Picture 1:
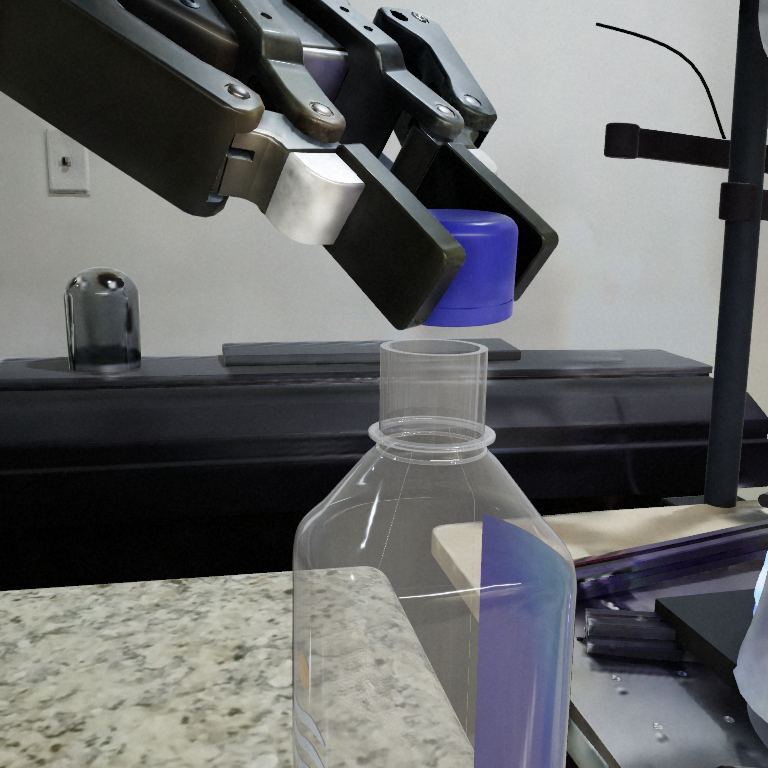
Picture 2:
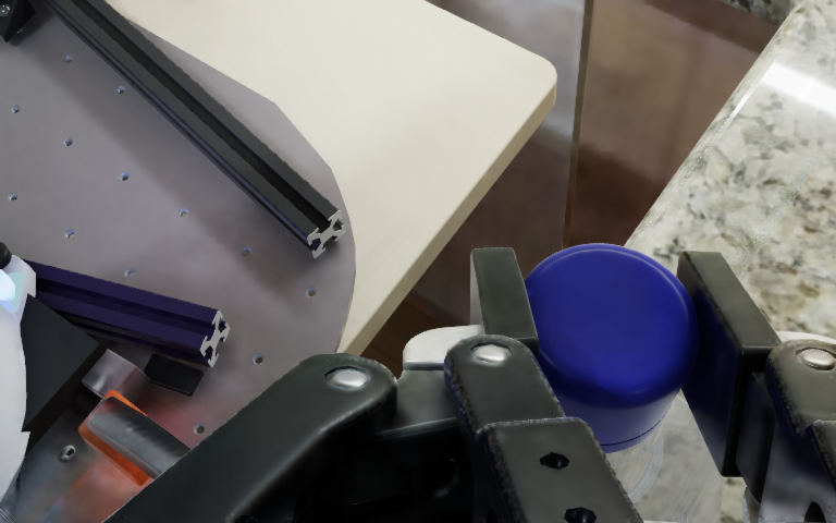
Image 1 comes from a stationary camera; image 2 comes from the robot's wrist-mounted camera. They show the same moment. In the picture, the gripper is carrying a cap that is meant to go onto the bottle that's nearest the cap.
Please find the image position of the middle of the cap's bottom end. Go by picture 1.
(447, 311)
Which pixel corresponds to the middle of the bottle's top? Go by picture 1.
(434, 346)
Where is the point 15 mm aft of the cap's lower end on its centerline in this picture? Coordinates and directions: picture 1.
(449, 246)
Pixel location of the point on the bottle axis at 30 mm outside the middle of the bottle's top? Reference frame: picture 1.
(438, 216)
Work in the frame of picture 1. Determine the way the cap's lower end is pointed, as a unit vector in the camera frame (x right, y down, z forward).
[-0.01, 0.95, 0.32]
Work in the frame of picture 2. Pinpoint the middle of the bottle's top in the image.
(595, 403)
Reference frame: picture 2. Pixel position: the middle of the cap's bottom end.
(587, 375)
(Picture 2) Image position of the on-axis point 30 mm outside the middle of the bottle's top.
(609, 335)
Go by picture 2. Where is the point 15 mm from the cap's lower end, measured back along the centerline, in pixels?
(602, 334)
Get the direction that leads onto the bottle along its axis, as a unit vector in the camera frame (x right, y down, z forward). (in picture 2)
[0.08, 0.49, 0.87]
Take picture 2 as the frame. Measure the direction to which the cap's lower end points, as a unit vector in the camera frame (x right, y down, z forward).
[-0.01, 0.55, 0.84]
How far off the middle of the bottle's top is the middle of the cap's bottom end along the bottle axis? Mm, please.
8 mm
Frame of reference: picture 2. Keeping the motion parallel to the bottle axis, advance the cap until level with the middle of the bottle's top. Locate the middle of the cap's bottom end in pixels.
(584, 392)
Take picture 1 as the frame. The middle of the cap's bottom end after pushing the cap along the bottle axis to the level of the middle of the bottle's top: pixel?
(446, 347)
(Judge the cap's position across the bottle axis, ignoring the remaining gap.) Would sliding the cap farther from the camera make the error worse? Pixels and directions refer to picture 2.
Yes
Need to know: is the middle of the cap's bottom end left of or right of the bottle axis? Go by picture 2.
Left
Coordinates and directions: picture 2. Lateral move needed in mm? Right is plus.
2 mm
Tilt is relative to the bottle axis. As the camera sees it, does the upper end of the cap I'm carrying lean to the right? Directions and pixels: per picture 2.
Yes
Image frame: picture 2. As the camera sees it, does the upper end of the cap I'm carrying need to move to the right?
No
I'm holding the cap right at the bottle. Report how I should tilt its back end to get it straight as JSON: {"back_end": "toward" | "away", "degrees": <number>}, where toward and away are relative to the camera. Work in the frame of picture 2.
{"back_end": "toward", "degrees": 5}
